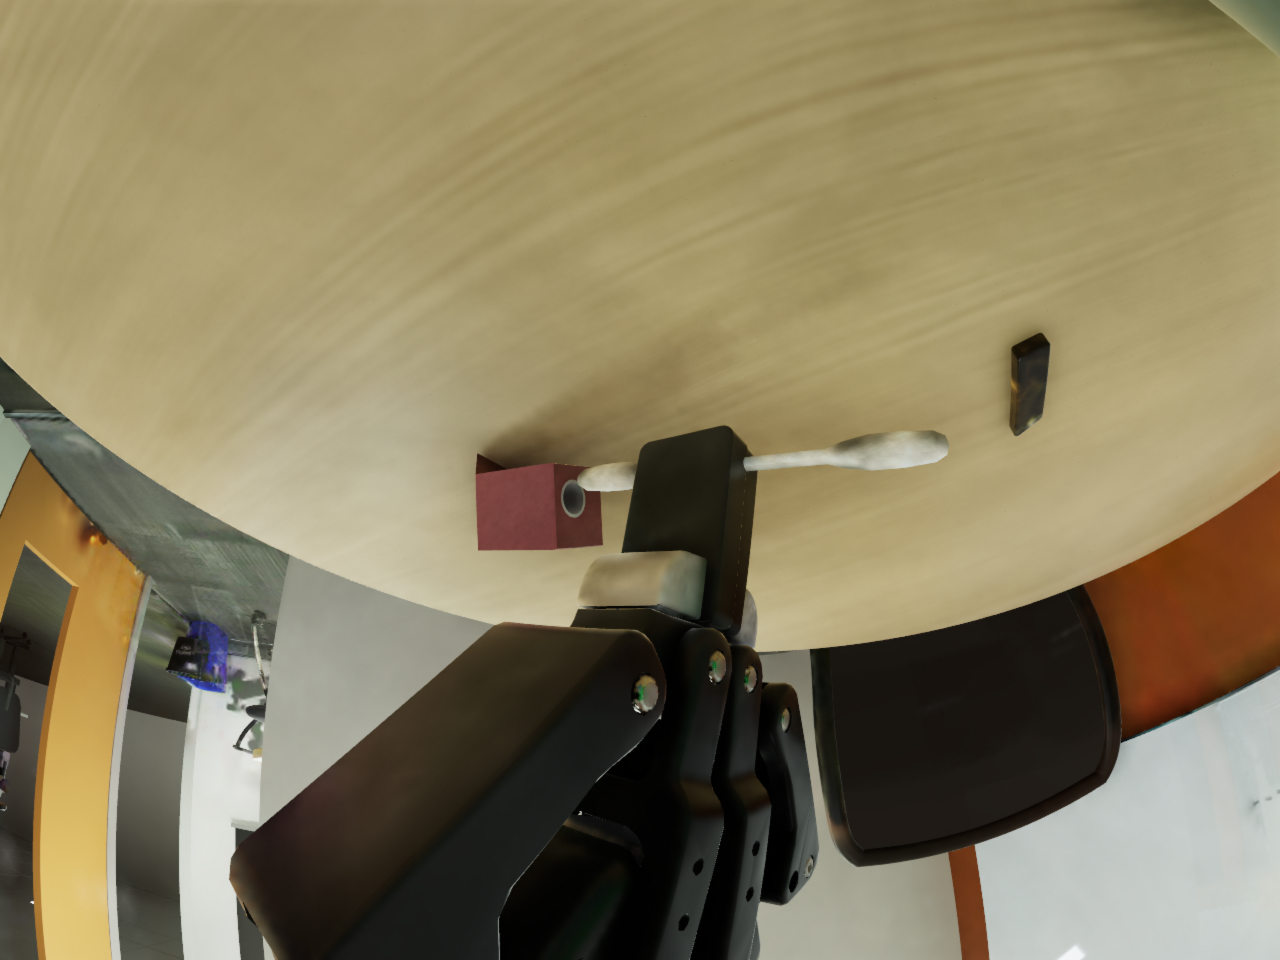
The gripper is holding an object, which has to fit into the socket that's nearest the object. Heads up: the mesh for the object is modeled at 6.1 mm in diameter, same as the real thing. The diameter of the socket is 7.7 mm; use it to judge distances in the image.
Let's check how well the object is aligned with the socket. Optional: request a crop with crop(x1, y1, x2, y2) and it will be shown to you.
crop(520, 420, 650, 550)
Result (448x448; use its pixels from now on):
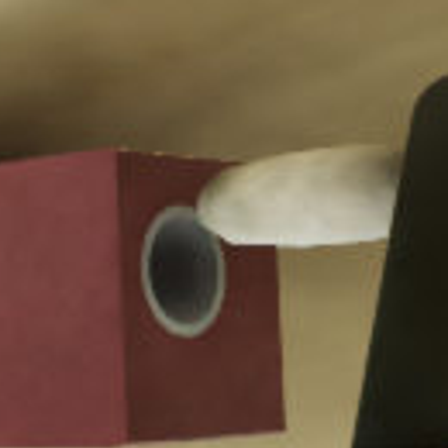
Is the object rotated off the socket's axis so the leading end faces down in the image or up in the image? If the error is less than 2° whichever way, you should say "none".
none
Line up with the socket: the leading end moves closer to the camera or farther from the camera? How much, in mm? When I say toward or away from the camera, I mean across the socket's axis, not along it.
3 mm farther
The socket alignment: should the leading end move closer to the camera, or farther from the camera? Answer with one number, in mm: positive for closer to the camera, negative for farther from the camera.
-3
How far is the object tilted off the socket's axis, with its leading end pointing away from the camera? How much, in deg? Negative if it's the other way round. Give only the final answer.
5.8
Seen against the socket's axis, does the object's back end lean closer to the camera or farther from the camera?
Closer
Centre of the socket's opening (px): x=184, y=270
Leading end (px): x=209, y=207
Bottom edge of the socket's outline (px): x=190, y=325
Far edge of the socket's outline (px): x=218, y=266
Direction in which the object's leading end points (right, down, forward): [-0.78, 0.07, 0.62]
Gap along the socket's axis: 5 mm
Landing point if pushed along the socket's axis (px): x=155, y=214
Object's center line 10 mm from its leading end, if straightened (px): x=327, y=194
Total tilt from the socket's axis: 5.8°
